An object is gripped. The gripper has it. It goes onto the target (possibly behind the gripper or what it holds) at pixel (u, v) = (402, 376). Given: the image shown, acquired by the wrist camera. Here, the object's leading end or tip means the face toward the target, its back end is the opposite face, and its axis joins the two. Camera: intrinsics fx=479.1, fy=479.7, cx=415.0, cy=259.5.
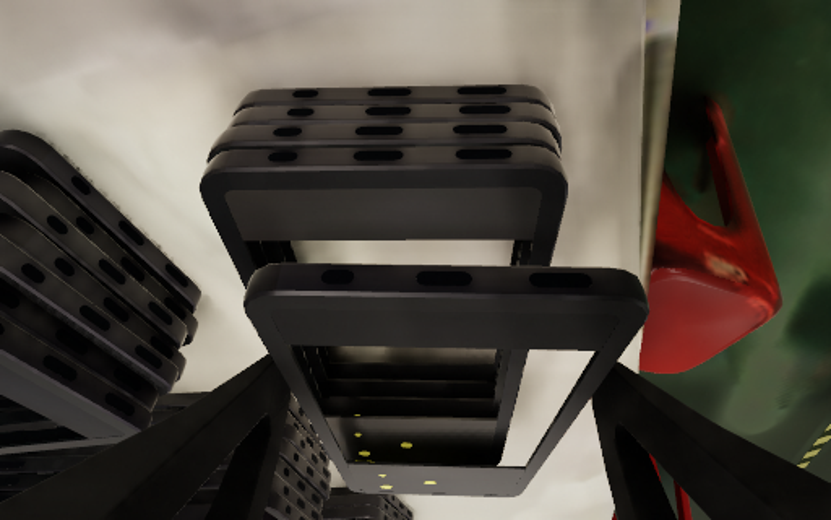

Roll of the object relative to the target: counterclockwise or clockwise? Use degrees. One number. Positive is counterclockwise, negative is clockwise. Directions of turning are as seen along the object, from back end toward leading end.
-1
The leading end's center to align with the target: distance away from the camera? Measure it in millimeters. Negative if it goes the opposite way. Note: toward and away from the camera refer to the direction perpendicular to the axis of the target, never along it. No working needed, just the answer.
-9
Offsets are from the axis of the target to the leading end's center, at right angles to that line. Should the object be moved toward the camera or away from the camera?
toward the camera
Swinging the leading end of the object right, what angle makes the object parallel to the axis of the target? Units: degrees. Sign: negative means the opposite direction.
0
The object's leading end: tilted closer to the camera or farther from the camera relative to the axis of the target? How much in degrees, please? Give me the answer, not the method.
5° closer
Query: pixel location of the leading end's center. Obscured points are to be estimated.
(437, 417)
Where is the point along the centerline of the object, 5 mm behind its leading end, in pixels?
(437, 433)
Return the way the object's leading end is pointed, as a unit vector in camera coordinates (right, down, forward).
[0.03, -0.80, 0.60]
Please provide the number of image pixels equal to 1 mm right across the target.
3.2
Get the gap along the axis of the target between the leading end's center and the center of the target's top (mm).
9
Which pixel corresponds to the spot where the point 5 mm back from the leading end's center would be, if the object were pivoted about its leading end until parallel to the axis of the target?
(437, 432)
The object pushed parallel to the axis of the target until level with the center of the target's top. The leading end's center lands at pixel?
(437, 390)
